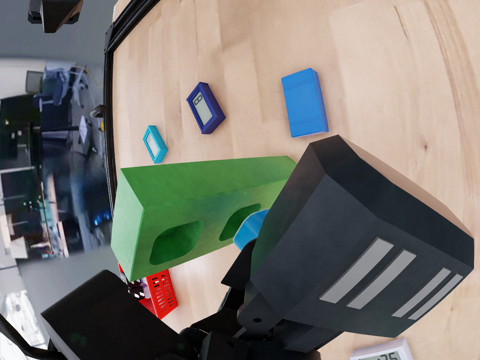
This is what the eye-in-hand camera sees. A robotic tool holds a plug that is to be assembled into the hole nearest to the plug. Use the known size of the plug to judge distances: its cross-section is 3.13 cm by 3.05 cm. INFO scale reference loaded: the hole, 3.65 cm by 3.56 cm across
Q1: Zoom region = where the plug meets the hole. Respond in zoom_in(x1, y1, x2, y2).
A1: zoom_in(200, 150, 300, 250)
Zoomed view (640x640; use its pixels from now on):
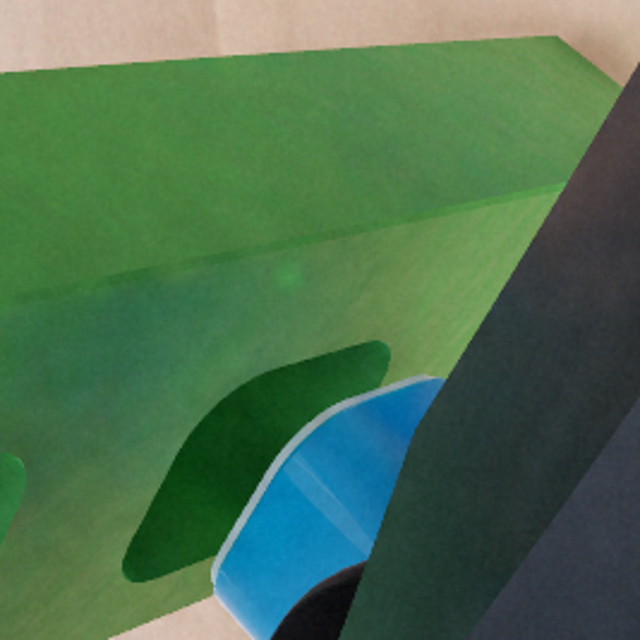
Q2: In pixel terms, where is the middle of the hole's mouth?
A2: [259, 463]
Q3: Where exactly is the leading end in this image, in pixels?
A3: [318, 474]
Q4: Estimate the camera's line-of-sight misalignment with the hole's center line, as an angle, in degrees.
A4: 68 degrees
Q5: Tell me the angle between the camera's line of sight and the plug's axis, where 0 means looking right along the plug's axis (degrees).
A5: 71 degrees
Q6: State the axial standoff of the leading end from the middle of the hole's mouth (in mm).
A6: 10.5 mm
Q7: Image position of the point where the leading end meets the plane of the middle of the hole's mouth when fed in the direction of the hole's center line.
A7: [258, 412]
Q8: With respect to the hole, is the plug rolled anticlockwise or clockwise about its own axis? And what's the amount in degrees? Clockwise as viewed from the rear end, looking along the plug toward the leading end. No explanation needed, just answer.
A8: Clockwise, 2 degrees
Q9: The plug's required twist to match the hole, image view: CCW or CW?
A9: CCW
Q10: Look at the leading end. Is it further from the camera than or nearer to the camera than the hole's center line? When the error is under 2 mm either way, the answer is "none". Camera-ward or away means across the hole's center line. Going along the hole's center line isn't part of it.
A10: Nearer
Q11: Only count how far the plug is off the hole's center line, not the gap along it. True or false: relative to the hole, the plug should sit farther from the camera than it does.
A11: True
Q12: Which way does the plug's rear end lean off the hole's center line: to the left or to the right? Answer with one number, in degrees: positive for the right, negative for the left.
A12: 1
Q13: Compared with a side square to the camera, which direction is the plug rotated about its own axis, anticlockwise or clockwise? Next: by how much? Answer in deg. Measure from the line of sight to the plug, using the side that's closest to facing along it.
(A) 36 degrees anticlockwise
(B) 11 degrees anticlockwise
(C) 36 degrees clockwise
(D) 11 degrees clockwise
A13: A
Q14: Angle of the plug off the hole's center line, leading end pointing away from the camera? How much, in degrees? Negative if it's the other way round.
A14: -1
